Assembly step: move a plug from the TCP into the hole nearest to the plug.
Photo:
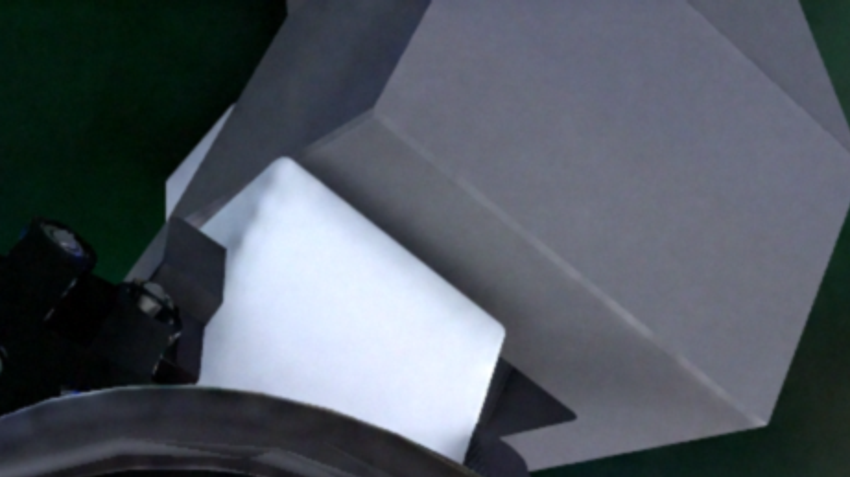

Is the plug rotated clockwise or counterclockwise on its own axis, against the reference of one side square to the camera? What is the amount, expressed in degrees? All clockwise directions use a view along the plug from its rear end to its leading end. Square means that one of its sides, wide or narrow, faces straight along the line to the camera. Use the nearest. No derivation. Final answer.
21.4 deg clockwise

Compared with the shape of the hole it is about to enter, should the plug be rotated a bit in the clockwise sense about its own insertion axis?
Yes

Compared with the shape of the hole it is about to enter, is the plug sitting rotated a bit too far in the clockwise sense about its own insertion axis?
No

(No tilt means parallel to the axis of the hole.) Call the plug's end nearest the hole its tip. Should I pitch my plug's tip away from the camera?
No.

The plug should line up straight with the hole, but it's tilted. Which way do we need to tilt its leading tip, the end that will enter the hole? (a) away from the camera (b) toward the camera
b

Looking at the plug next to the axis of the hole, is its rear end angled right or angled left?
right

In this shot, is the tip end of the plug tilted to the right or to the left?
It's tilted to the left.

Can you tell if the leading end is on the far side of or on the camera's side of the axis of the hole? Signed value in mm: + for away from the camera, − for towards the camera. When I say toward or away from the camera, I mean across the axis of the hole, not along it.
-18.6

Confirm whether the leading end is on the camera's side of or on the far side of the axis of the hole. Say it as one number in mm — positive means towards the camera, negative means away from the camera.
18.6
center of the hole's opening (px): (424, 354)
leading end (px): (348, 281)
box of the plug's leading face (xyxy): [187, 148, 511, 398]
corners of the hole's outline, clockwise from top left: (271, 292), (362, 250), (582, 418), (476, 442)
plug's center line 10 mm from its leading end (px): (325, 336)
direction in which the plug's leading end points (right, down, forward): [0.27, -0.73, 0.63]
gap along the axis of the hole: 4.5 mm
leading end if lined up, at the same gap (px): (411, 380)
